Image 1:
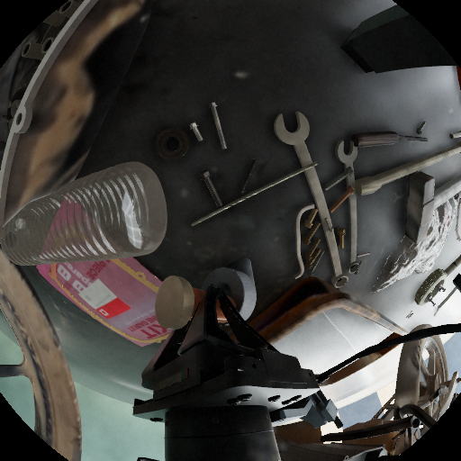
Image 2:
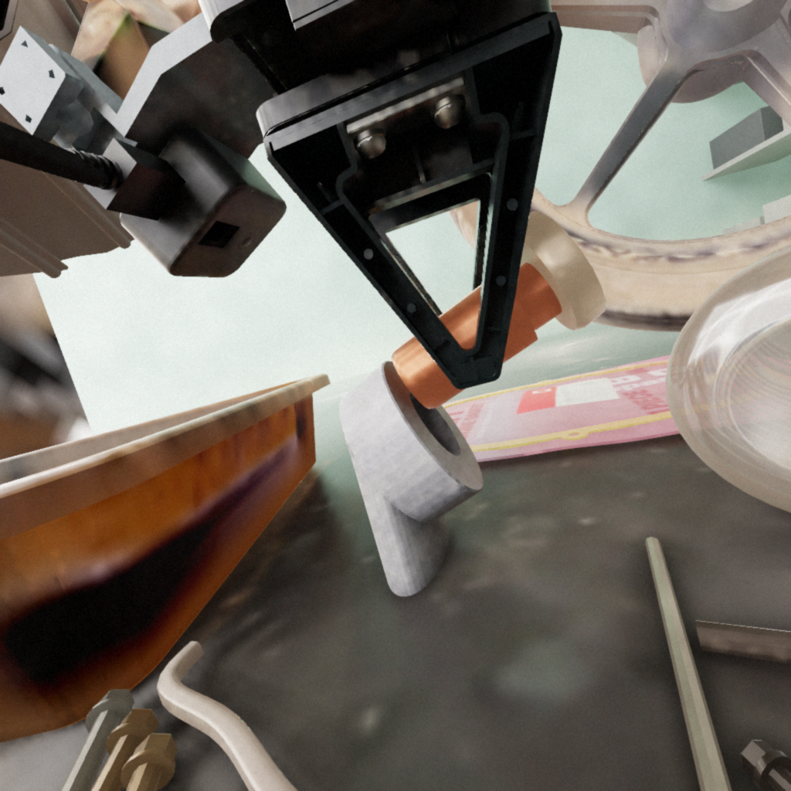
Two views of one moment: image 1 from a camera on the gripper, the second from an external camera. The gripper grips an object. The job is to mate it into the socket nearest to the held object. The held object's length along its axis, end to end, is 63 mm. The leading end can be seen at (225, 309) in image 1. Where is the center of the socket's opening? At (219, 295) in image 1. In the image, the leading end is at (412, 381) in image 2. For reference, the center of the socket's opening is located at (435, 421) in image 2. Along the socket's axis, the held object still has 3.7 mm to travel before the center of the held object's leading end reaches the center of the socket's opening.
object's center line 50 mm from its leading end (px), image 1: (181, 302)
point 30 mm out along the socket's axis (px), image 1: (196, 291)
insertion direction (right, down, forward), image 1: [0.62, 0.35, 0.70]
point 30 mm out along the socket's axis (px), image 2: (501, 372)
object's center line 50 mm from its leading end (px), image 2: (534, 294)
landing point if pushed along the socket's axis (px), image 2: (404, 387)
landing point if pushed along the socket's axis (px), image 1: (228, 309)
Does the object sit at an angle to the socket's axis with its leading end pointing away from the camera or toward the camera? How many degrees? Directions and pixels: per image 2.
toward, 1 degree
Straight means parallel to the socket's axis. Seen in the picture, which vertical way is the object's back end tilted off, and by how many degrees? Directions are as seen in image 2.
Down, 3°
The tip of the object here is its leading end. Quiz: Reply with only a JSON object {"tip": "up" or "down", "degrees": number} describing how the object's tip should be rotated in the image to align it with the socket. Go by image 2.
{"tip": "down", "degrees": 3}
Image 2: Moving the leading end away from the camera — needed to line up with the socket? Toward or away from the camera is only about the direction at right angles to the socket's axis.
yes
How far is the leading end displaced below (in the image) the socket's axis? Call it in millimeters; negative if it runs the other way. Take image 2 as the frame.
-17.0
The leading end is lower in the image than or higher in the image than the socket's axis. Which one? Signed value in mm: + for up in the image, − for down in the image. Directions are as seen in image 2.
17.0
